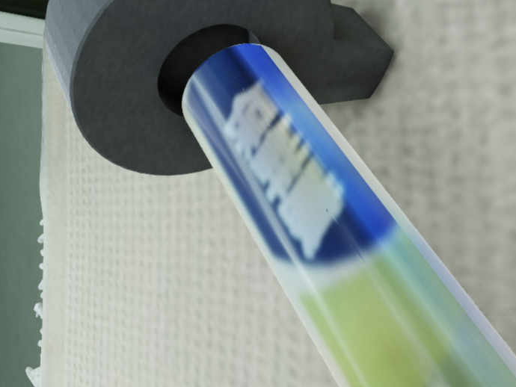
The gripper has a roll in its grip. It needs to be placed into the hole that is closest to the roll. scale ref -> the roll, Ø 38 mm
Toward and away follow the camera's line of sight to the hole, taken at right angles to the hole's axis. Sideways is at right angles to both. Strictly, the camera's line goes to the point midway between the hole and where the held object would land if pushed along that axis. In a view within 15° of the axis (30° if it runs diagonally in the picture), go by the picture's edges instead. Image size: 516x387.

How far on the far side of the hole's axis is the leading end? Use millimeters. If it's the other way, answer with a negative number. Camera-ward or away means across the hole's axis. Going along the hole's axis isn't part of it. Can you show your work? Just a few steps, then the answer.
Leading end at [233, 89], hole at [211, 73]
Gap along the axis ≈ 8.7 mm
Pushed straight in, it lands at [223, 73]
Its miss has a component of 6.5 px to the far side
Scale that way ≈ 2.13 px/mm
Offset = 6.5 / 2.13 = 3.1 mm
Answer: 3.1
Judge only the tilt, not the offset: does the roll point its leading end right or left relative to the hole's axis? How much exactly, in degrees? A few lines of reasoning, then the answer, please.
Leading end at [233, 89]
50 mm back along its center line: [303, 192]
If it were straight, that would be at [303, 192]
The difference has a component of 0.2 px left
At about 3.46 px/mm, that's 0.2 / 3.46 = 0.1 mm
Its tail end leans asin(0.1 / 50) = 0° that way
Answer: 0°
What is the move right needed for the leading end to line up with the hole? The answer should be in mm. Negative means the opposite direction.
-3.1
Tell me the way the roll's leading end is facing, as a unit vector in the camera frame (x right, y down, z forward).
[-0.43, -0.67, 0.61]
